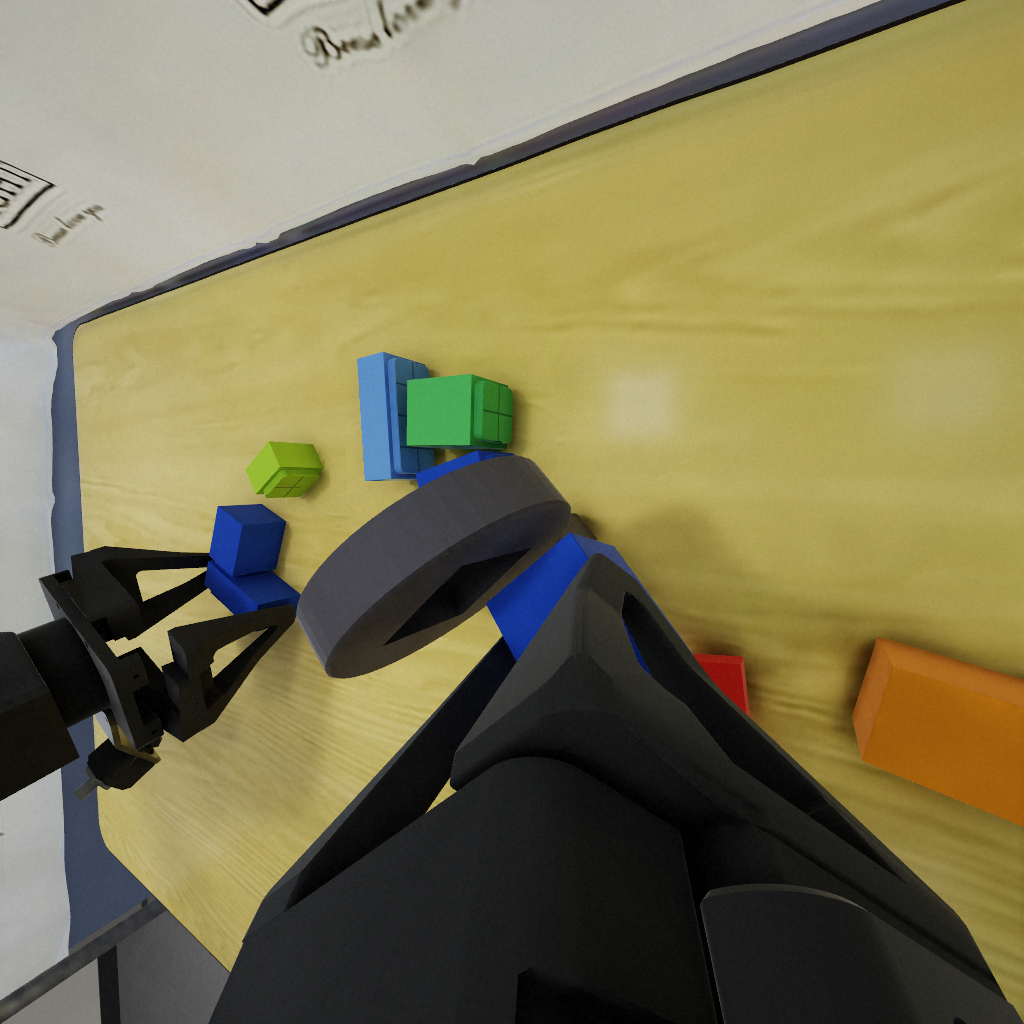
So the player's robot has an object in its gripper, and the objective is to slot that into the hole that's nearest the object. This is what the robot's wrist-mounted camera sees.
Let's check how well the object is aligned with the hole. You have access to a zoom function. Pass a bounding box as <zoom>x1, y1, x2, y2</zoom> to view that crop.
<zoom>340, 370, 780, 810</zoom>
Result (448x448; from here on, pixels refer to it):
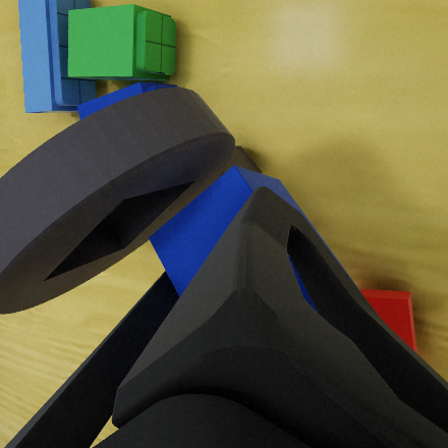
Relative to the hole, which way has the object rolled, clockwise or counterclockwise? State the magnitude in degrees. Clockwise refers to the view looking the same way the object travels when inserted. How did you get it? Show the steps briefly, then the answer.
Across its leading end, its midline runs from (178, 238) to (258, 172)
Matched to the hole, that would run from (182, 238) to (255, 172)
So it's rolled about 7° clockwise
Answer: Clockwise, 7°
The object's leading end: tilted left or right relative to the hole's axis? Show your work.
Leading end at (217, 206)
10 mm back along its center line: (235, 235)
If it were straight, that would be at (238, 235)
The difference has a component of 3.6 px left
At about 3.56 px/mm, that's 3.6 / 3.56 = 1.0 mm
Its back end leans asin(1.0 / 10) = 6° that way, so its leading end points right
Answer: Right
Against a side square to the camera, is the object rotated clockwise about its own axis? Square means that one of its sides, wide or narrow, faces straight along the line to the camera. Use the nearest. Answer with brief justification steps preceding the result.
Across its leading end, its midline runs from (178, 238) to (258, 172)
Square to the camera, that would run from (170, 236) to (264, 177)
So it's rolled about 21° counterclockwise
Answer: No
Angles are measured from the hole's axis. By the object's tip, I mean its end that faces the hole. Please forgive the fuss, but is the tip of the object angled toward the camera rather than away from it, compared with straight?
No
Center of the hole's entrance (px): (123, 228)
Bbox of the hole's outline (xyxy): [43, 180, 195, 281]
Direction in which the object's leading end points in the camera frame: [-0.47, -0.75, 0.46]
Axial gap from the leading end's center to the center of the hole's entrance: 11.1 mm
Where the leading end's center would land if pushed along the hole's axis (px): (194, 176)
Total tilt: 11°
